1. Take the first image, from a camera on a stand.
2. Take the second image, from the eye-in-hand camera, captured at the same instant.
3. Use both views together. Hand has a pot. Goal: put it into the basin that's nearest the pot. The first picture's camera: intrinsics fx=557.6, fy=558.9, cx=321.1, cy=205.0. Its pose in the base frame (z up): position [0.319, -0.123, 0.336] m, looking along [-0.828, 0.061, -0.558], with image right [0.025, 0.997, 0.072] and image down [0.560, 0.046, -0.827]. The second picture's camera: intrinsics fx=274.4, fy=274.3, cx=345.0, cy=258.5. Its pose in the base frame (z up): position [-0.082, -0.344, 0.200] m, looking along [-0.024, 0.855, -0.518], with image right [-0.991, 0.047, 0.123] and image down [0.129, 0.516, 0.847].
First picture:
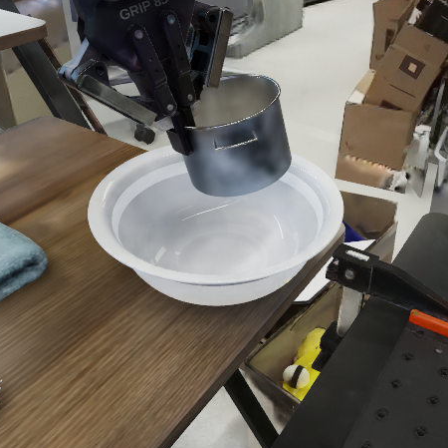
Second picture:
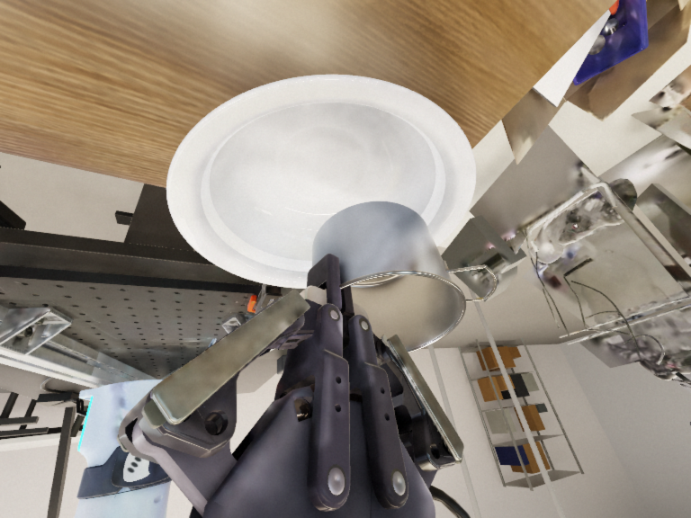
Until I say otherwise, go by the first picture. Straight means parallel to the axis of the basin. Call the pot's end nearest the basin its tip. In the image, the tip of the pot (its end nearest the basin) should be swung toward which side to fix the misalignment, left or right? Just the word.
left
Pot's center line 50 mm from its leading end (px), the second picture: (381, 302)
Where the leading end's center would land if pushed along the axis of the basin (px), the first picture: (241, 181)
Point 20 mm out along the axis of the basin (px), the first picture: (222, 179)
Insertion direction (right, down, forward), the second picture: [-0.12, -0.85, 0.52]
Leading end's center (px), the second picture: (370, 249)
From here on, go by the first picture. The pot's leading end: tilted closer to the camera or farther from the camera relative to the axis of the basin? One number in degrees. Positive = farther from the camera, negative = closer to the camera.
0
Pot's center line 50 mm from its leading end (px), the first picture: (227, 116)
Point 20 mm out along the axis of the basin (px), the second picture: (330, 251)
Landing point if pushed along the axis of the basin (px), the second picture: (367, 234)
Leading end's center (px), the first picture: (241, 167)
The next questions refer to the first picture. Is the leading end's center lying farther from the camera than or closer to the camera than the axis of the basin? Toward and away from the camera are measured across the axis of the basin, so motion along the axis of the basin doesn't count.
Farther
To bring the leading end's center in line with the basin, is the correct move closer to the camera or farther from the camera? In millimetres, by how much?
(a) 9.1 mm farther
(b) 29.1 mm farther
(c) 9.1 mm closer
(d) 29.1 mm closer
d
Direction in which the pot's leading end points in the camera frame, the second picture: [-0.08, -0.72, 0.69]
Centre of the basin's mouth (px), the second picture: (328, 229)
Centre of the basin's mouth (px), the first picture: (222, 199)
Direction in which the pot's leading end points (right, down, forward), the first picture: [0.15, 0.80, 0.58]
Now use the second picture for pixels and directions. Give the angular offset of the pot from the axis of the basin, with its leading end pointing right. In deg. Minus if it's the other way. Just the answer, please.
1
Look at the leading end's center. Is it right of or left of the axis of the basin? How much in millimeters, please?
Right, 30.0 mm
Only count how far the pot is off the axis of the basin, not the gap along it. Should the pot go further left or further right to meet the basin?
left
